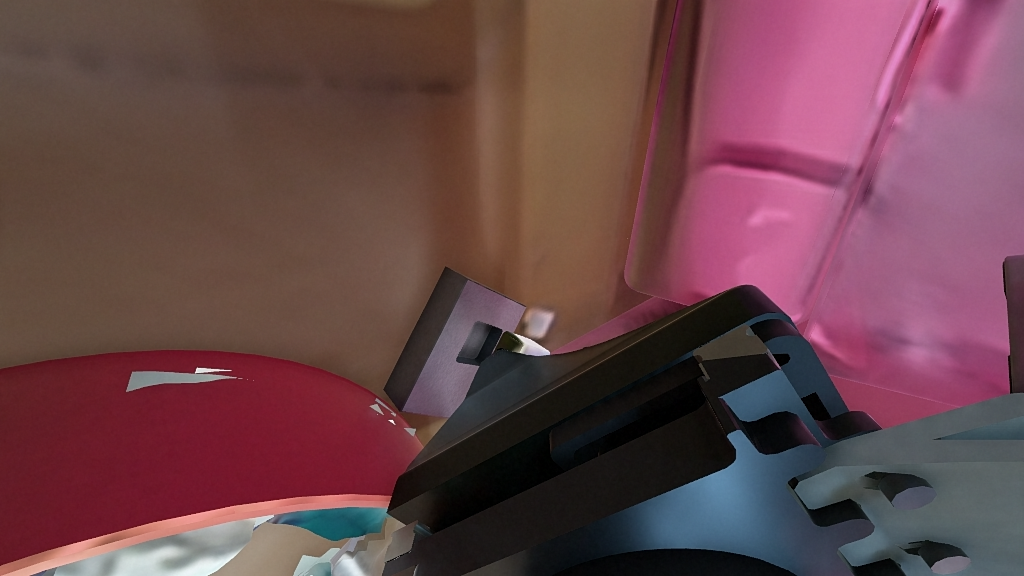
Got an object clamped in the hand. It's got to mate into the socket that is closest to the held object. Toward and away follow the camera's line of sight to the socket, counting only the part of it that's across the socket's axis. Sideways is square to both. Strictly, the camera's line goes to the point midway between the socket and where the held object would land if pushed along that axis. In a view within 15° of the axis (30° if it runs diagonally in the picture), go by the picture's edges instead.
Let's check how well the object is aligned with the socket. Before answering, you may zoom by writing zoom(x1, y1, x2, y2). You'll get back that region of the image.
zoom(440, 290, 550, 400)
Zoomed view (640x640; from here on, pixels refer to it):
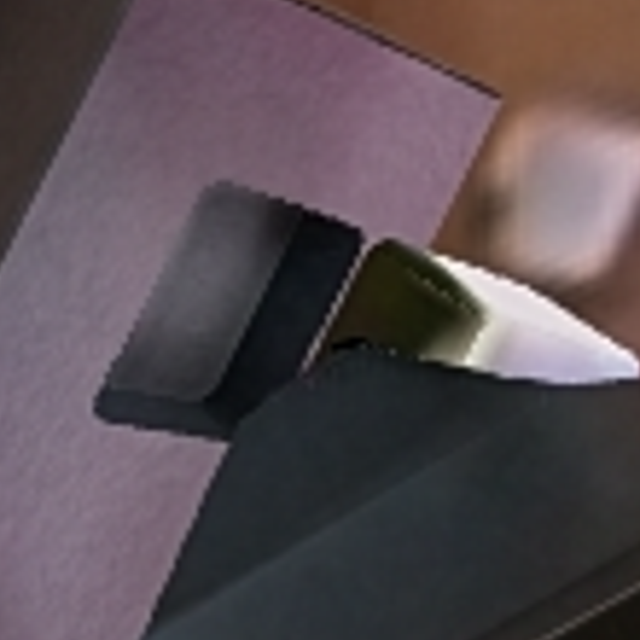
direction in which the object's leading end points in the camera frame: [-0.57, -0.27, 0.78]
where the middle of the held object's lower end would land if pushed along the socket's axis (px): (263, 287)
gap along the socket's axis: 19.6 mm
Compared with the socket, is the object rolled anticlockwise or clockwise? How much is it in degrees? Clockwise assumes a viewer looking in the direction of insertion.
0 degrees
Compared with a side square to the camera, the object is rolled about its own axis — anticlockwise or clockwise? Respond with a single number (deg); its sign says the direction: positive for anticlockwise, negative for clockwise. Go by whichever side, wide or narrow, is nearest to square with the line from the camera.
13
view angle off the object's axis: 44 degrees
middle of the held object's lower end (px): (399, 385)
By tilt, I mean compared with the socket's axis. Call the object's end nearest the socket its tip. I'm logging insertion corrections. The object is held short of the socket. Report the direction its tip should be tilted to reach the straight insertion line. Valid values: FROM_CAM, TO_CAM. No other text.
TO_CAM
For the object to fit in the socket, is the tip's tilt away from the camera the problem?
Yes
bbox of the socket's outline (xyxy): [86, 170, 371, 461]
